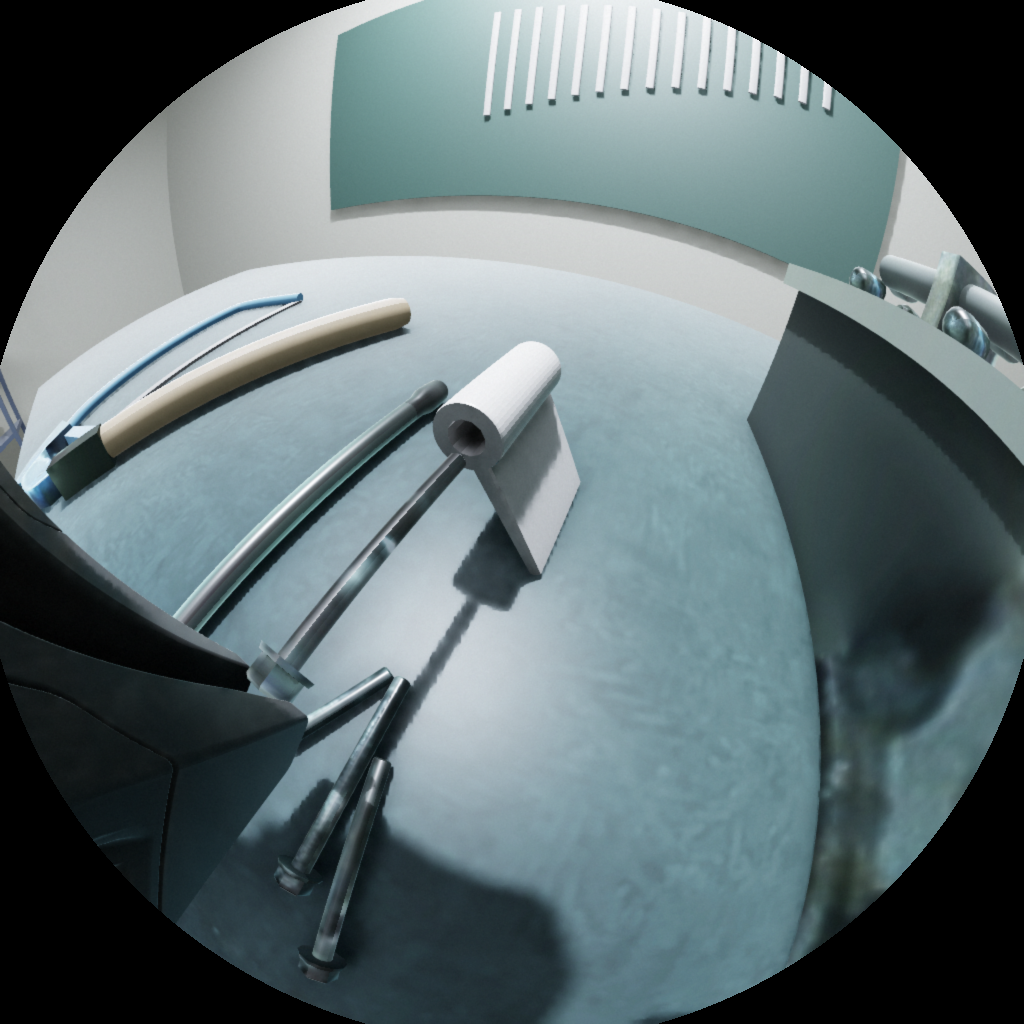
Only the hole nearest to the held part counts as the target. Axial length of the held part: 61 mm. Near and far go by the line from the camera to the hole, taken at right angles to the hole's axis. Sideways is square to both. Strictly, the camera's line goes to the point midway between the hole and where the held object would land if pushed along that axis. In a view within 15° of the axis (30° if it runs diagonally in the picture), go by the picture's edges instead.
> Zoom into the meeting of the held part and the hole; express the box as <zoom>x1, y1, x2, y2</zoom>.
<zoom>330, 400, 520, 590</zoom>
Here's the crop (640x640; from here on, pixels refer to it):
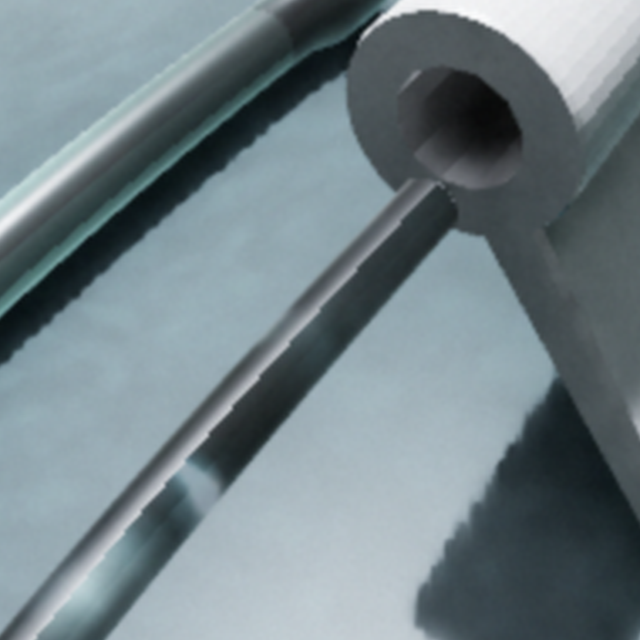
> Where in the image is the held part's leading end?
[434, 200]
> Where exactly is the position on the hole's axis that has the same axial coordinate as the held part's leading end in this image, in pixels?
[429, 160]
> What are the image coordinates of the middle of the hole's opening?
[458, 129]
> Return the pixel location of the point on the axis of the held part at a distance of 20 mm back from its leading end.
[257, 396]
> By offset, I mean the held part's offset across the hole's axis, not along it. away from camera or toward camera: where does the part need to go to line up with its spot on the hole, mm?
toward camera, 2.5 mm
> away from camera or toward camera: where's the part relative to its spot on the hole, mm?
away from camera, 2.5 mm
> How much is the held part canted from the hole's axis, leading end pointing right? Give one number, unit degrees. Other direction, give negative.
1
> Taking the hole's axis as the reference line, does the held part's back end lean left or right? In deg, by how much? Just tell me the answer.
1 degree left
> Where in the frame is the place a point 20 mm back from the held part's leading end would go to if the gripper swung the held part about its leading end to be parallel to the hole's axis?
[266, 399]
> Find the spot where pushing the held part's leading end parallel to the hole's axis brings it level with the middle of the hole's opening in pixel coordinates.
[462, 168]
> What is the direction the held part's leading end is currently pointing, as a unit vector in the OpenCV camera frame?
[0.41, -0.64, 0.65]
